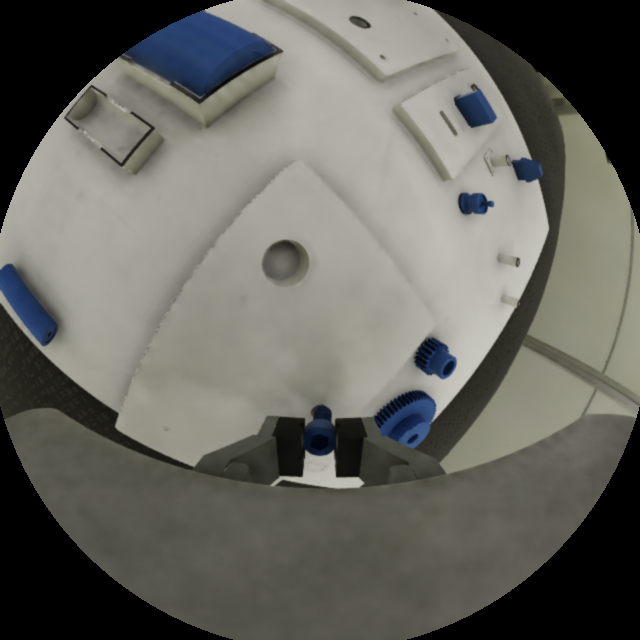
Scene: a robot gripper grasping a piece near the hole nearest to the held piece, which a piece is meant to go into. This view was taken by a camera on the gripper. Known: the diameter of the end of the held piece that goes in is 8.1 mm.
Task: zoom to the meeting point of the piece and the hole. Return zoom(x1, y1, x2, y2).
zoom(290, 370, 390, 470)
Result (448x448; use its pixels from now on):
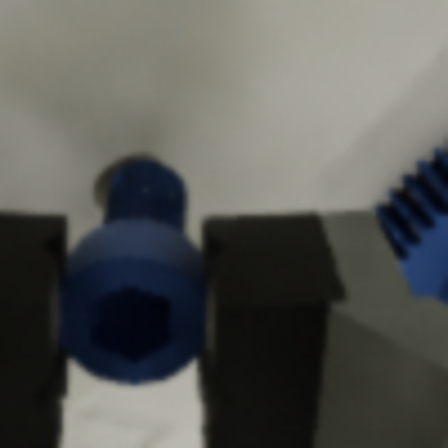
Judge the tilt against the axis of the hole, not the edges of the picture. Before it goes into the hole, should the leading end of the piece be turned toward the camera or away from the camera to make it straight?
toward
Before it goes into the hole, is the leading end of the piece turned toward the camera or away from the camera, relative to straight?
away
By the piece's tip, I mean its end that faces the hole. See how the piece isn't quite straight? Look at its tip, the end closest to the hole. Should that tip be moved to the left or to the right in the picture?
Left
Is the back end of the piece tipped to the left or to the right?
left
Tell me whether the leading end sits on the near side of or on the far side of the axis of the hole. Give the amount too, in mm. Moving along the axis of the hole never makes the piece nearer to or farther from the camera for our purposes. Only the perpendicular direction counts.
4 mm to the near side
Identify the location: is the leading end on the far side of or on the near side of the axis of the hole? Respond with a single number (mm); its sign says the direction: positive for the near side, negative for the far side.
+4
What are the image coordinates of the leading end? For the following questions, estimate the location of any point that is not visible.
(148, 193)
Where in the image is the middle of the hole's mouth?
(132, 185)
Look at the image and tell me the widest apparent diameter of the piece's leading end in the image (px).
77
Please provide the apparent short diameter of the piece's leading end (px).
68
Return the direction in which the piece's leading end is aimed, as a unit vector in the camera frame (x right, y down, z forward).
[0.06, 0.01, 1.00]
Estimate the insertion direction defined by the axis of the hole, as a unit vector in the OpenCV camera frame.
[-0.32, -0.35, 0.88]
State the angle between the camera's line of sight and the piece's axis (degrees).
23
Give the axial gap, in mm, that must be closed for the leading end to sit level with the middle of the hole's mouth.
5 mm
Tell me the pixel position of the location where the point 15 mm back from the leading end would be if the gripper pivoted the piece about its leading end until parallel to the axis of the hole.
(200, 294)
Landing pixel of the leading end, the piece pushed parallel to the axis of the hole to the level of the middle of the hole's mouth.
(132, 161)
